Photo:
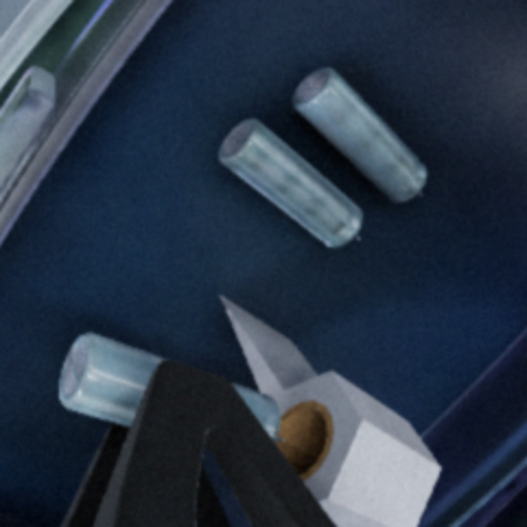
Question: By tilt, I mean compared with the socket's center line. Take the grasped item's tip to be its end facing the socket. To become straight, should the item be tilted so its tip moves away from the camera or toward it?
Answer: It should be tilted so its tip moves away from the camera.

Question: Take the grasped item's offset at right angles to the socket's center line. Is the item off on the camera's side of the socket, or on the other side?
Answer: the other side

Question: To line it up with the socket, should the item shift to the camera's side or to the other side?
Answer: the camera's side

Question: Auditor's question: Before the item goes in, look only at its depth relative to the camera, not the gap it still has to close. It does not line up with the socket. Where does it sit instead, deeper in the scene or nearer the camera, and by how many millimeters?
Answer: Deeper in the scene, 1.9 mm

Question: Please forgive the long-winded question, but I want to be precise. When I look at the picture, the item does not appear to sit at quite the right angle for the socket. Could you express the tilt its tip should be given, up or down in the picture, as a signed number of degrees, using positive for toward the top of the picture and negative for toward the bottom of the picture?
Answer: -8°

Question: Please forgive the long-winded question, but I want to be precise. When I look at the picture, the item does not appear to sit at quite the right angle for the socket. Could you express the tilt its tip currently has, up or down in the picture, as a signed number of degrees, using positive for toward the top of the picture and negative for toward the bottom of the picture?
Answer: +8°

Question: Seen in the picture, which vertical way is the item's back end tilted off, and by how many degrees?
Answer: Down, 8°
